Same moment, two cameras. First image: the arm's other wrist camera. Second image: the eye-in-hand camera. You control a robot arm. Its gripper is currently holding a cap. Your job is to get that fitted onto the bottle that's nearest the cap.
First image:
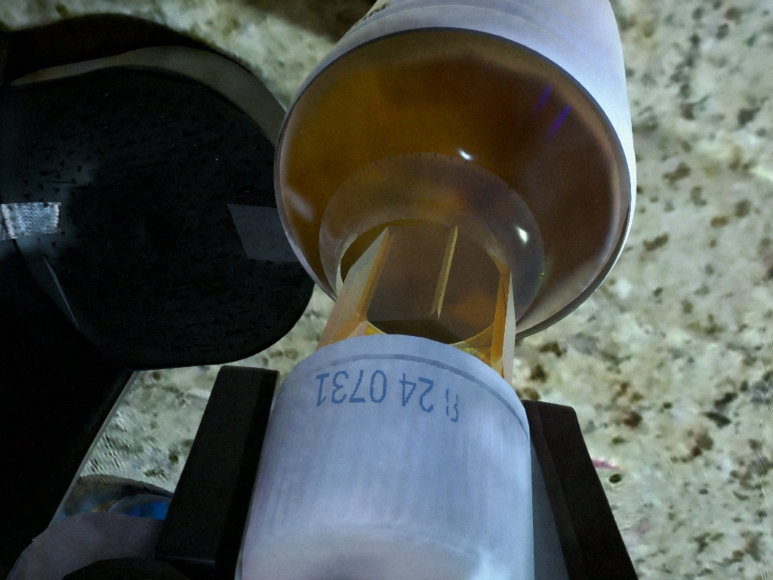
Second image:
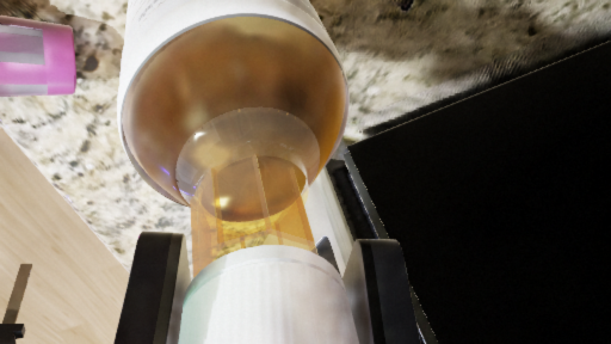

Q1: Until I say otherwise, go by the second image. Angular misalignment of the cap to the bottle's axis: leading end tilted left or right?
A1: right
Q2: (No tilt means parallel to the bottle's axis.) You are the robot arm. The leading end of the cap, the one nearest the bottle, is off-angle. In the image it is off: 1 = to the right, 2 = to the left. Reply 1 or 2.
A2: 1
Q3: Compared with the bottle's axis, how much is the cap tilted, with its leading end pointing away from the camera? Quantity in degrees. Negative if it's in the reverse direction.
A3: 7
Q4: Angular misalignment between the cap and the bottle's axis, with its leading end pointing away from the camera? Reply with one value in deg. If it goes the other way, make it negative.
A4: 7
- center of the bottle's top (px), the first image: (409, 391)
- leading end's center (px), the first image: (399, 430)
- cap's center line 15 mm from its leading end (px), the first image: (386, 537)
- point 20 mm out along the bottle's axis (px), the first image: (380, 506)
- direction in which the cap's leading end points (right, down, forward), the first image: [0.11, -0.62, 0.78]
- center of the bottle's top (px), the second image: (260, 274)
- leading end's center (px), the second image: (266, 306)
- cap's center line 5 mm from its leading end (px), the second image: (268, 328)
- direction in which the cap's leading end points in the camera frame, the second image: [-0.14, -0.56, 0.82]
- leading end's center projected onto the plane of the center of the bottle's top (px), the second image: (260, 274)
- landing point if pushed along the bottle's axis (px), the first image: (409, 391)
